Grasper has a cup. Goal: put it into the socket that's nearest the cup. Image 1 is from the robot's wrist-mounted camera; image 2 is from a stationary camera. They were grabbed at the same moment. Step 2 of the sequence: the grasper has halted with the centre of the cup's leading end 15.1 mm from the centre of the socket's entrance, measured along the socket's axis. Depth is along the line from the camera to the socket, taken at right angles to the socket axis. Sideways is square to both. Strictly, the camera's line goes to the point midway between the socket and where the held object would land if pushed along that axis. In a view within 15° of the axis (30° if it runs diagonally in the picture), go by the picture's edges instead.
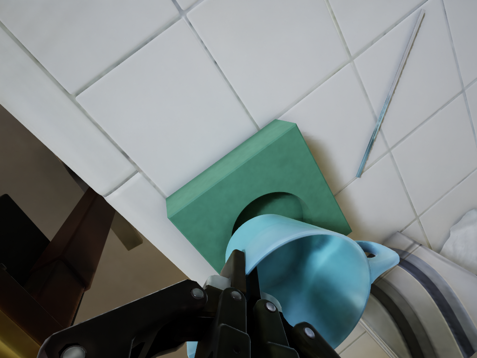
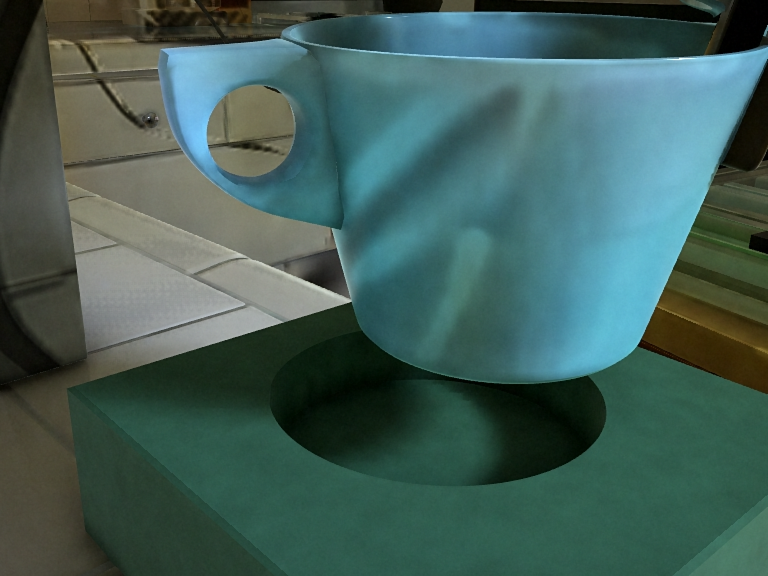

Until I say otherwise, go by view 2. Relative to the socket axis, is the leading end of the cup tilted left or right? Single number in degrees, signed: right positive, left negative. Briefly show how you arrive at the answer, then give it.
Leading end at (496, 318)
50 mm back along its center line: (510, 106)
If it were straight, that would be at (511, 105)
The difference has a component of 1.9 px left
At about 4.7 px/mm, that's 1.9 / 4.7 = 0.4 mm
Its rear end leans asin(0.4 / 50) = 0° that way
Answer: 0
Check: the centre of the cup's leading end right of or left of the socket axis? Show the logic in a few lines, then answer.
Leading end at (496, 318), socket at (436, 390)
Gap along the axis ≈ 15.1 mm
Pushed straight in, it lands at (491, 375)
Its miss has a component of 54.7 px right
Scale that way ≈ 4.2 px/mm
Offset = 54.7 / 4.2 = 13.0 mm
Answer: Right
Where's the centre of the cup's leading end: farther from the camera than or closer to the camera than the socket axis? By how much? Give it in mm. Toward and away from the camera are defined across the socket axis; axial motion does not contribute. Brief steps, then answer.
View 2: leading end at (496, 318), socket at (436, 390)
View 1: leading end at (263, 250), socket at (273, 233)
Let g be the gap along the axis, d the offset away from view 2's camera, and s the offset to the right in view 2
s ≈ 13.0 mm
In view 2 it looks 17.7 mm out along the axis: 0.89 g + 0.47 d - 0.02 s = 17.7
In view 1 it looks -15.7 mm across the axis (right is positive): -0.8 d - 0.6 s = -15.7
Solving: g = 15.0 mm, d = 9.9 mm
Answer: Farther, 9.9 mm
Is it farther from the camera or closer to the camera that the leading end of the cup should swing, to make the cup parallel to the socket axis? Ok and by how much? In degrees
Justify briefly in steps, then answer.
If it were straight, the cup would be seen about 67° from end-on
It's seen about 65° from end-on
Its rear end leans 67 - 65 = 2° closer to the camera, so its leading end points farther from the camera
Answer: Closer, 2 degrees
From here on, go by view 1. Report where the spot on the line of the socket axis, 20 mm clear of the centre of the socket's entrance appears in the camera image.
(283, 244)
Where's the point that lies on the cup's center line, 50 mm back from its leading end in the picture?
(293, 289)
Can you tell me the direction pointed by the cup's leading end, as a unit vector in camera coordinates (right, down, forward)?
[-0.30, -0.25, 0.92]
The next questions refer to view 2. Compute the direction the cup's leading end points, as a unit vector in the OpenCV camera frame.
[-0.01, 0.92, 0.39]
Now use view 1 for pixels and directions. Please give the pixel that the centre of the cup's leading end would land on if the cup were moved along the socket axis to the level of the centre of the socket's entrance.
(257, 241)
